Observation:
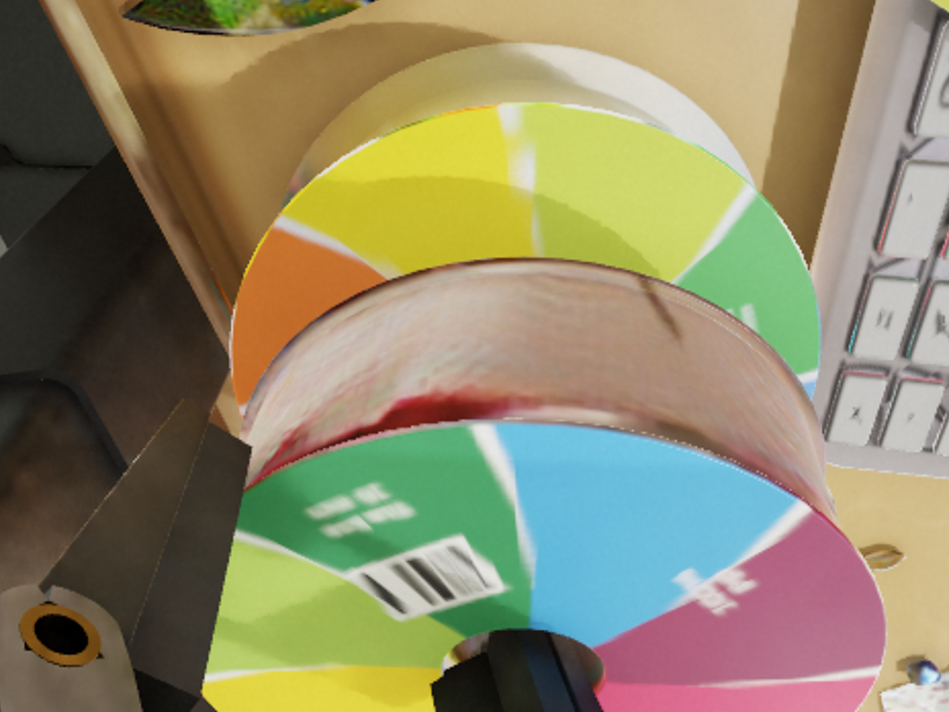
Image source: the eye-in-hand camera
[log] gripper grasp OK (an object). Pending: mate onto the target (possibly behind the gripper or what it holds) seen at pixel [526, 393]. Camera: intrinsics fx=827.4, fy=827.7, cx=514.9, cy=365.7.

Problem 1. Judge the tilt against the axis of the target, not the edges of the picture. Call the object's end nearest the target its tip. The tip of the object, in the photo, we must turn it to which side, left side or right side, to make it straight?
left

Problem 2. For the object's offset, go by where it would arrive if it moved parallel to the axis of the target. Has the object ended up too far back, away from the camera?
Yes

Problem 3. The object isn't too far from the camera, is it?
Yes, it is.

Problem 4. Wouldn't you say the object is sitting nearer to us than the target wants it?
No

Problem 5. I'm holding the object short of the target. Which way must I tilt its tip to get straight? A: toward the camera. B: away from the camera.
B

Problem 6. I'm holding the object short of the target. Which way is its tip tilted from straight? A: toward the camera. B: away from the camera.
A
